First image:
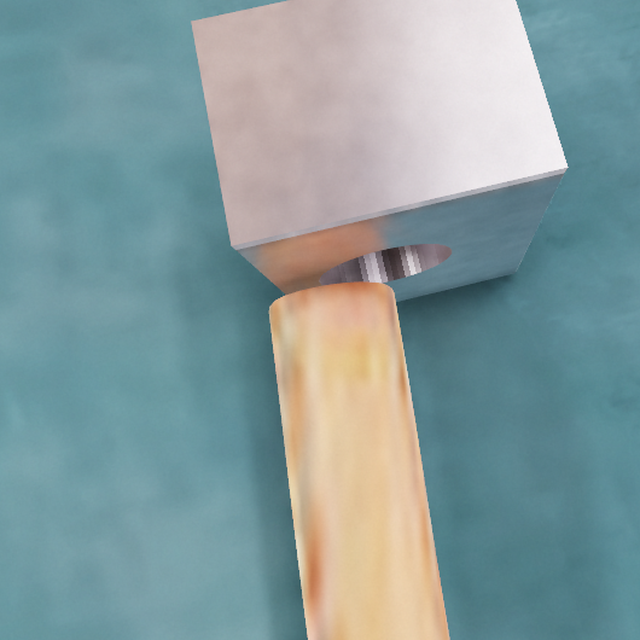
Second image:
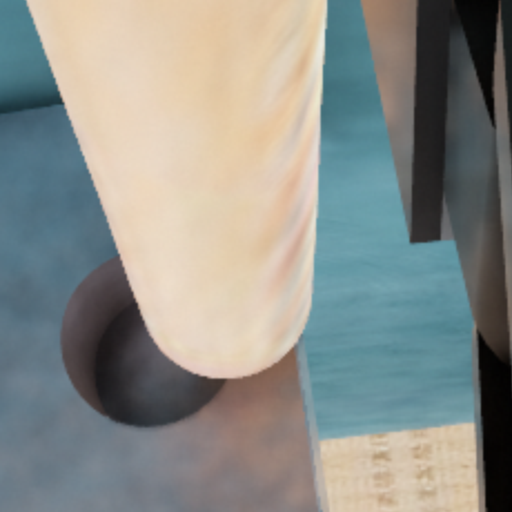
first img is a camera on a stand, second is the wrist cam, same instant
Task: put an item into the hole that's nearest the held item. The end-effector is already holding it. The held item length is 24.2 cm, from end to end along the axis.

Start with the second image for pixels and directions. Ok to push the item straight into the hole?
No. Tilt the item's rear end 4° left, pivoting on its leading end. Move the item 12 mm left and 5 mm toward the bottom of the picture. Then slide it straight in.
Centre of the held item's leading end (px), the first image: (331, 295)
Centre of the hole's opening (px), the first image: (386, 267)
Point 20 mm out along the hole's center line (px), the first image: (408, 362)
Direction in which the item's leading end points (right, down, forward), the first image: [-0.17, -0.96, 0.23]
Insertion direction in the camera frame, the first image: [-0.24, -0.94, 0.24]
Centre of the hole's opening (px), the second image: (150, 333)
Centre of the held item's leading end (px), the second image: (226, 294)
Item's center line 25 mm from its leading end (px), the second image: (218, 249)
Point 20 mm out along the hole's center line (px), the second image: (128, 305)
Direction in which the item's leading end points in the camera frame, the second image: [0.04, 0.41, 0.91]
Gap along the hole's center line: 2 mm
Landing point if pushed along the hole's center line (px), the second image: (227, 297)
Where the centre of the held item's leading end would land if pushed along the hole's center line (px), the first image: (329, 285)

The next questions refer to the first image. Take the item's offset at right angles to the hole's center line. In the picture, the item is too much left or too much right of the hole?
Too much left

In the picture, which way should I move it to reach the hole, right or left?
right

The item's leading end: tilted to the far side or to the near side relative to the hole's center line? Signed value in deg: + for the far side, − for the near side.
-1

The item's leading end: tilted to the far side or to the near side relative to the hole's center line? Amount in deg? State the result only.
1° to the near side
